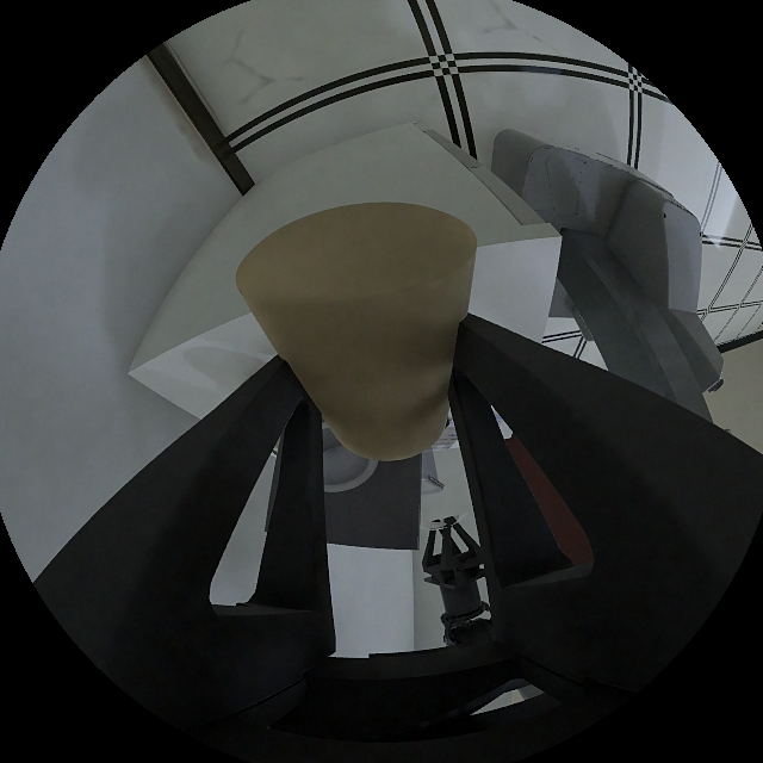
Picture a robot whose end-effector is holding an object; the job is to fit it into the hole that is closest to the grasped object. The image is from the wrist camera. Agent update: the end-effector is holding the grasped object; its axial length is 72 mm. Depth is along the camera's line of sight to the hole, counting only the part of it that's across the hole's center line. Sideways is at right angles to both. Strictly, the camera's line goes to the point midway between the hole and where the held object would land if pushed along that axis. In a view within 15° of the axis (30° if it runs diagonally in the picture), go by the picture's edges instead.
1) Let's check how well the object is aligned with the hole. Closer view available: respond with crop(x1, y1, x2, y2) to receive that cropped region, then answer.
crop(180, 160, 620, 600)
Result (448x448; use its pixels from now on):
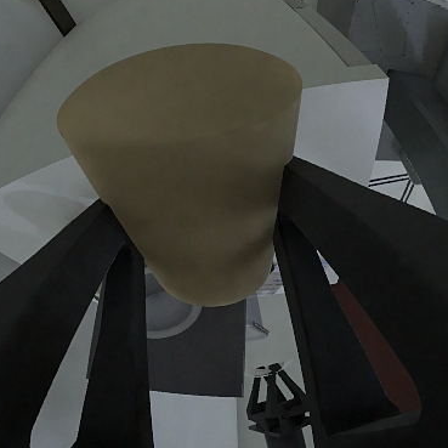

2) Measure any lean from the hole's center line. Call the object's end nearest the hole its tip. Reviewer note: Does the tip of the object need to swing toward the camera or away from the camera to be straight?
The tip needs to swing 2° away from the camera.

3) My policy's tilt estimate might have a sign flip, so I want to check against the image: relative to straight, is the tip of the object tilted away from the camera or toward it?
The tip is tilted toward the camera.

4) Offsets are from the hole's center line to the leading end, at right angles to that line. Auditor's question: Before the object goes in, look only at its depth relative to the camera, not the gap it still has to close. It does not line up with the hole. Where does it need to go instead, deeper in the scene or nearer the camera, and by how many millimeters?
Deeper in the scene, 20 mm

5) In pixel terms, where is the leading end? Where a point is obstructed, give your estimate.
[212, 262]

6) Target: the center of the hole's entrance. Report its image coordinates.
[155, 300]

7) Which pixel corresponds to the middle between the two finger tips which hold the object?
[197, 185]

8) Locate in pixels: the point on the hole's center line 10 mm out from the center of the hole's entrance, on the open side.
[150, 295]

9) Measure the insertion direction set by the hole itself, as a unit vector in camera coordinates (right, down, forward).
[0.09, 0.51, 0.85]

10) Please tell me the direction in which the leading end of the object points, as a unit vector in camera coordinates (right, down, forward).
[0.11, 0.53, 0.84]

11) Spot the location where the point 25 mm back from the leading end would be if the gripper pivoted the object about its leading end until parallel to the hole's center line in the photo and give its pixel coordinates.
[207, 228]

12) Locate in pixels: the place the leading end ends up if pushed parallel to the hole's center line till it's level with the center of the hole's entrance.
[219, 304]
